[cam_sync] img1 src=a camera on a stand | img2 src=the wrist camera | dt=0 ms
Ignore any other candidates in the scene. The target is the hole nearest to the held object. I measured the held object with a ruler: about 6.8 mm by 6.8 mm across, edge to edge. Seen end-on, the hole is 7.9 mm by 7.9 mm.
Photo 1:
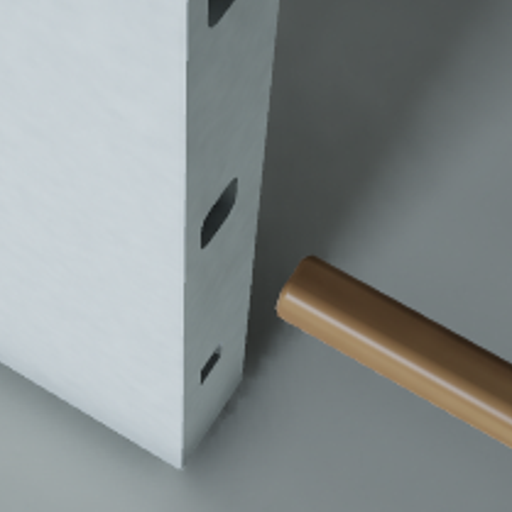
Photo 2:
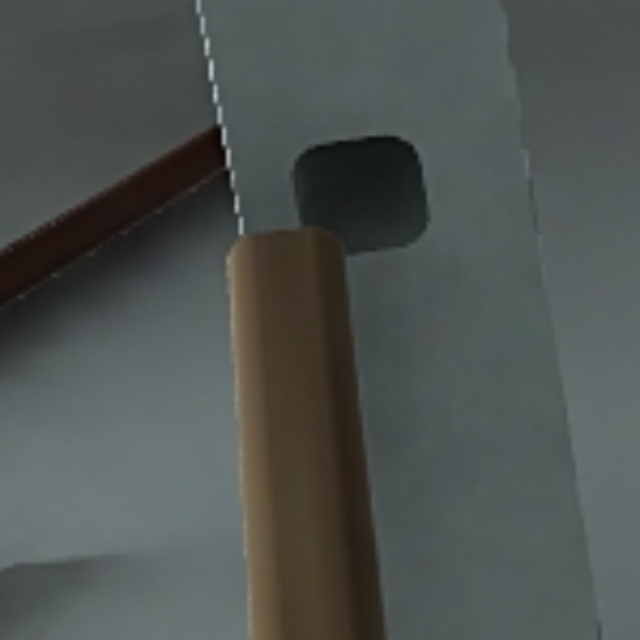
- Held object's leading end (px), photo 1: (289, 282)
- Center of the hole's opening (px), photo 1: (219, 213)
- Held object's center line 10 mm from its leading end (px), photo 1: (370, 327)
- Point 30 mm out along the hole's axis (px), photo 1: (457, 340)
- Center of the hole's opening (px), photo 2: (360, 196)
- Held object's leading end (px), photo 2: (288, 271)
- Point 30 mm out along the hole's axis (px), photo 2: (379, 455)
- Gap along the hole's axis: 12 mm
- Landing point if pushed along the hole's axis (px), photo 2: (285, 179)
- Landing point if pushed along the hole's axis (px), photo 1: (199, 233)

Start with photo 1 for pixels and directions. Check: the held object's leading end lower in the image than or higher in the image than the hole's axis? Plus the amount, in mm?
3 mm lower

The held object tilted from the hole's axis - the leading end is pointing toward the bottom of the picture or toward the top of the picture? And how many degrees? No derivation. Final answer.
1 degree up

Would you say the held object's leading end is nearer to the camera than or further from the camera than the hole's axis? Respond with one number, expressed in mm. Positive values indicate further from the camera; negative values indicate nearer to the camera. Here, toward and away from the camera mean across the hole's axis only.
-4

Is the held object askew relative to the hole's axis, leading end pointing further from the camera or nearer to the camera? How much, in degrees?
4 degrees nearer

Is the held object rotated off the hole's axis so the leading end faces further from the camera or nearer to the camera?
Nearer

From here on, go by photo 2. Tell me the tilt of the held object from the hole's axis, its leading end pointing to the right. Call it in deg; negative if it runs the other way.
-2

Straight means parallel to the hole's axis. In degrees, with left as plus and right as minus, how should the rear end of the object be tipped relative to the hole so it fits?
+2°
